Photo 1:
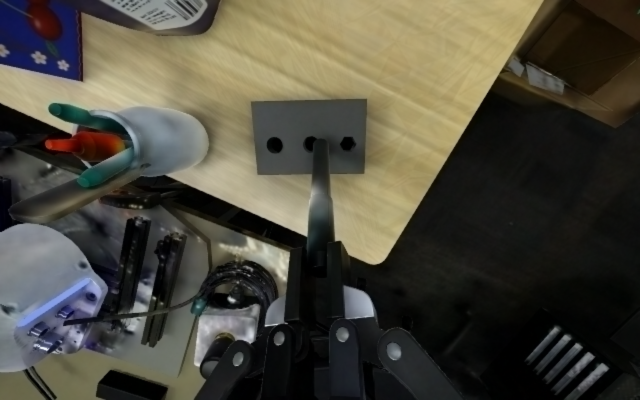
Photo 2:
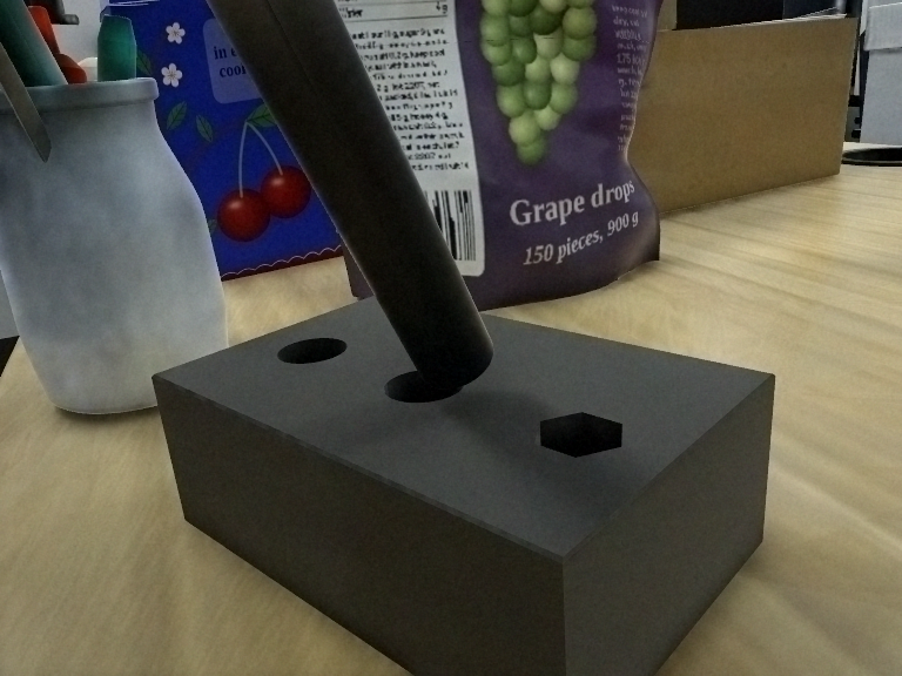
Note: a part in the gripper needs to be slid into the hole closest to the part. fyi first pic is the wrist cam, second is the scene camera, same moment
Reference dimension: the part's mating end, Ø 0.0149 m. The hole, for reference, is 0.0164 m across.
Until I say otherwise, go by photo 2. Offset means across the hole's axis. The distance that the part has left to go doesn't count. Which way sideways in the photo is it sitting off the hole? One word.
right
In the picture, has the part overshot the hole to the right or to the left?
It has overshot to the right.
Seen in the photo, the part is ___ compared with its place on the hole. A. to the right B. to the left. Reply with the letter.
A
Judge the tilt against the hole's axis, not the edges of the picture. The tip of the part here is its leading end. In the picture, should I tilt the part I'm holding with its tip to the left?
Yes
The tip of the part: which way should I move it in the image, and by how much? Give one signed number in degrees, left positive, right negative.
17.5°
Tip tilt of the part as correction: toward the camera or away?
As correction, the tip should be tilted 20.5° toward the camera.
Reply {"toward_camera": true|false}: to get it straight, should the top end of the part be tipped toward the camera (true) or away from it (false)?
{"toward_camera": false}
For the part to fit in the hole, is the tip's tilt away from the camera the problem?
Yes
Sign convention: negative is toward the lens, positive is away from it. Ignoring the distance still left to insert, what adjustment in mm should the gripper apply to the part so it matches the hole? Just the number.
7.2
